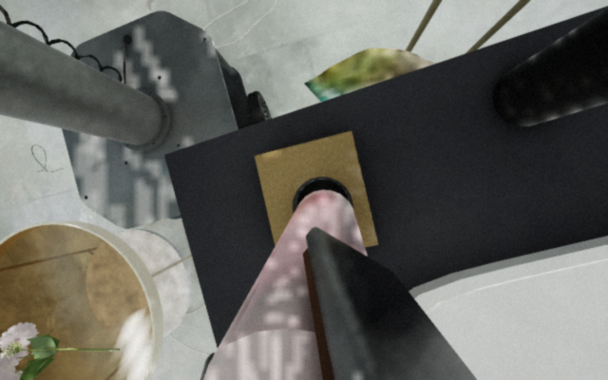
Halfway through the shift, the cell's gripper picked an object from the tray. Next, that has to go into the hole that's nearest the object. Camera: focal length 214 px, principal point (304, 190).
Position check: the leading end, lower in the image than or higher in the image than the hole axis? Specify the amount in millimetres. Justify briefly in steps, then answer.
Leading end at (324, 218), hole at (322, 207)
Gap along the axis ≈ 9.5 mm
Pushed straight in, it lands at (325, 216)
Its miss has a component of 9.6 px down in the image
Scale that way ≈ 1.36 px/mm
Offset = 9.6 / 1.36 = 7.1 mm
Final answer: lower, 7.1 mm

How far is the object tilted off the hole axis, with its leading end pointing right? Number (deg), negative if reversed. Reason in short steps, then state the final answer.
Leading end at (324, 218)
50 mm back along its center line: (320, 254)
If it were straight, that would be at (322, 234)
The difference has a component of 1.9 px left
At about 2.17 px/mm, that's 1.9 / 2.17 = 0.9 mm
Its back end leans asin(0.9 / 50) = 1° that way, so its leading end points right
Final answer: 1

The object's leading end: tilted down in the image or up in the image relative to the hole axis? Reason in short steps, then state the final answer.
Leading end at (324, 218)
50 mm back along its center line: (320, 254)
If it were straight, that would be at (322, 234)
The difference has a component of 20.2 px down in the image
At about 2.16 px/mm, that's 20.2 / 2.16 = 9.4 mm
Its back end leans asin(9.4 / 50) = 11° that way, so its leading end points up in the image
Final answer: up
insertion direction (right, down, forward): [0.12, -0.01, 0.99]
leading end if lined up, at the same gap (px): (321, 208)
